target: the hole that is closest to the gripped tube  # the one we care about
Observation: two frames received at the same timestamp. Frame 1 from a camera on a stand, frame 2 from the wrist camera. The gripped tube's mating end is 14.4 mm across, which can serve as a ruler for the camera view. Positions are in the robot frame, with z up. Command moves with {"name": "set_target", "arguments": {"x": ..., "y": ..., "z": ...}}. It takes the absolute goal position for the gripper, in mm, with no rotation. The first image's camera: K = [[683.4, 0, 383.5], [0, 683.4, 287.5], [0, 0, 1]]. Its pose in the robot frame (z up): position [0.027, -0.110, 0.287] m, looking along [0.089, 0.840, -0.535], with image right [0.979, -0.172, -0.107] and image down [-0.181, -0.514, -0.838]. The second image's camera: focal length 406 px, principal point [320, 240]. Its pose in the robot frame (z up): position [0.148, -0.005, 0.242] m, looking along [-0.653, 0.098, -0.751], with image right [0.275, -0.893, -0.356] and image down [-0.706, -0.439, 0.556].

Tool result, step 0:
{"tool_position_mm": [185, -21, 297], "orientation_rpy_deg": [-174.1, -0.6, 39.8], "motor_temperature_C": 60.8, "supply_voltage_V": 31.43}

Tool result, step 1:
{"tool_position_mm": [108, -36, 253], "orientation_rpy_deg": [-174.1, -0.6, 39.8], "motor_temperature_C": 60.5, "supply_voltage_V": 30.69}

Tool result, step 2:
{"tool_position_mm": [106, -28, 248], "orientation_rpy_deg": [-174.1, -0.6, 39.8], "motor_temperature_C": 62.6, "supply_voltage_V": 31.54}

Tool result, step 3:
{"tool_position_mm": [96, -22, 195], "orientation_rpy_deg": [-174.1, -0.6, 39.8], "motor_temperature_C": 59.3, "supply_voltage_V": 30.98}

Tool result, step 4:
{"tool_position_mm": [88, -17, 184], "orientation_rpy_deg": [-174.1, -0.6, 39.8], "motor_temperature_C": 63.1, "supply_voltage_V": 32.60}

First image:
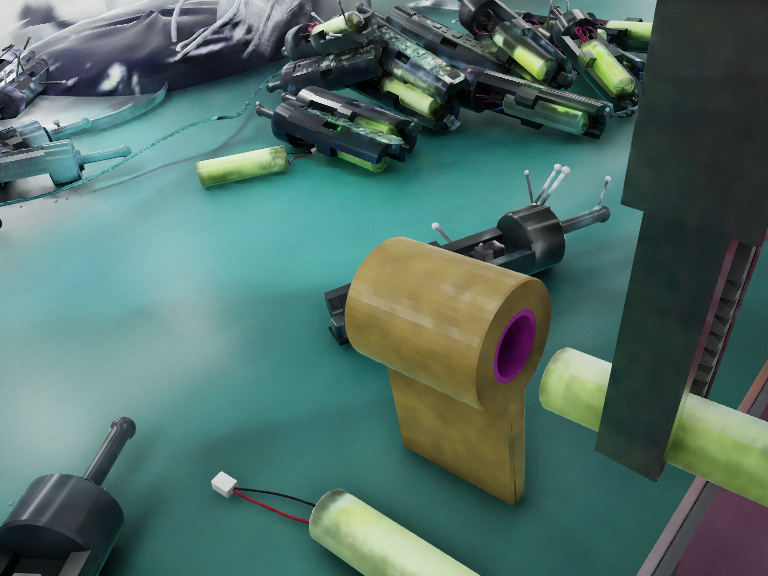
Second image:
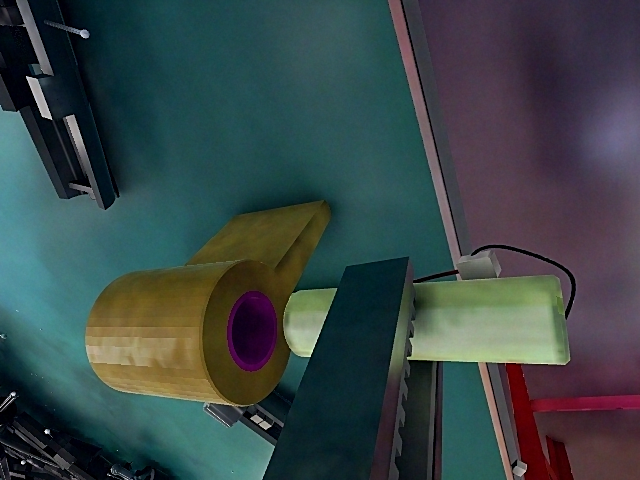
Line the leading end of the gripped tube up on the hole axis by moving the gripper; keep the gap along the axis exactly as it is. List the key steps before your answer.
Now at [88, -17, 184]
Move by [1, 1, 3]
x: 88 + 1 = 89
y: -17 + 1 = -16
z: 184 + 3 = 187
=> {"name": "set_target", "arguments": {"x": 89, "y": -16, "z": 187}}

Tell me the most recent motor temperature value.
63.1 C

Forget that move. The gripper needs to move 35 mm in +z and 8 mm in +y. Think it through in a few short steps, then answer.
Now at [88, -17, 184]
Move by [0, 8, 35]
x: 88 + 0 = 88
y: -17 + 8 = -9
z: 184 + 35 = 219
=> {"name": "set_target", "arguments": {"x": 88, "y": -9, "z": 219}}

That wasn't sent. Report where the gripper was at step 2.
[106, -28, 248]
